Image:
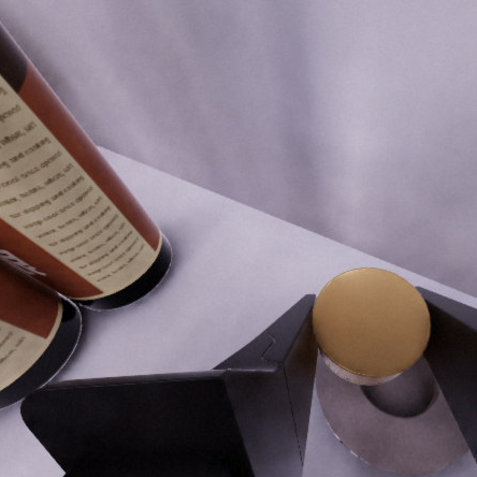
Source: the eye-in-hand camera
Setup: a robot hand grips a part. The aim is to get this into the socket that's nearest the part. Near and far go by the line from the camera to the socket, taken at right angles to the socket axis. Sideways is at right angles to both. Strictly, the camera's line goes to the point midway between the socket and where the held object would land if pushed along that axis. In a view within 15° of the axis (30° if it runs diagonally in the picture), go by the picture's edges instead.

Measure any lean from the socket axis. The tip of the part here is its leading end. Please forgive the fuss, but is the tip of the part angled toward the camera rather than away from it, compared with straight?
No

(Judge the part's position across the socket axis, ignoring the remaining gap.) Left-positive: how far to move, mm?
-19.0 mm

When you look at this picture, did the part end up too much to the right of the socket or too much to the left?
left

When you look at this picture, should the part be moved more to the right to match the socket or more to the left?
right
